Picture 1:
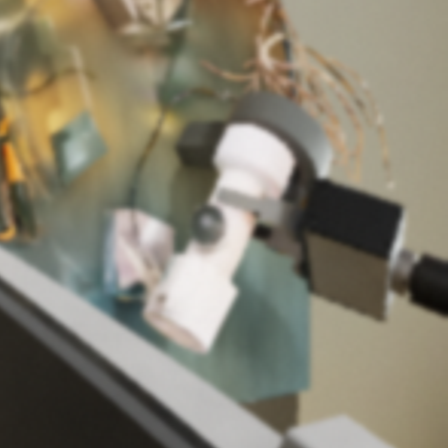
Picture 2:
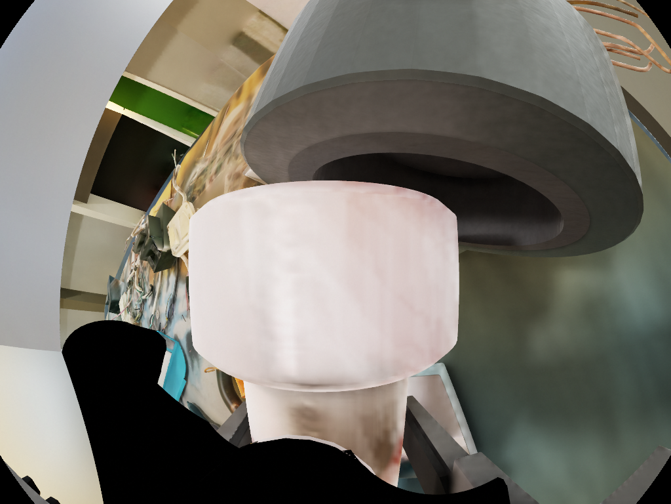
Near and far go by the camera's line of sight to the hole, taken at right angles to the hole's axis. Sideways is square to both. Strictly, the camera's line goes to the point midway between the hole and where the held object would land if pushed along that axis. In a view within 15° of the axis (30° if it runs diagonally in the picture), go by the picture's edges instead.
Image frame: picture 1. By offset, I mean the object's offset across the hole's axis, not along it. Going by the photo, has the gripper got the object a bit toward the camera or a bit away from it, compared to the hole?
A bit toward the camera, 28.8 mm.
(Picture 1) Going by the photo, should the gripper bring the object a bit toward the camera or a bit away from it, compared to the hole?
A bit away from the camera, 28.8 mm.
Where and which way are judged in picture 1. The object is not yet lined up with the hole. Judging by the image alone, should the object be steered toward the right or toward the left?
Toward the right
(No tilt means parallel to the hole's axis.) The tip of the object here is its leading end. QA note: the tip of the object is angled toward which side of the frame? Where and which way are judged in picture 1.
Left
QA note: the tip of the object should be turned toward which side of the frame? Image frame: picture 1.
Right
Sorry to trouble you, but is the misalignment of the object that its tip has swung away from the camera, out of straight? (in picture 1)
No
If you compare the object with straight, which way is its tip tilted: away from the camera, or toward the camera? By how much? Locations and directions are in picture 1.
Toward the camera, 13 degrees
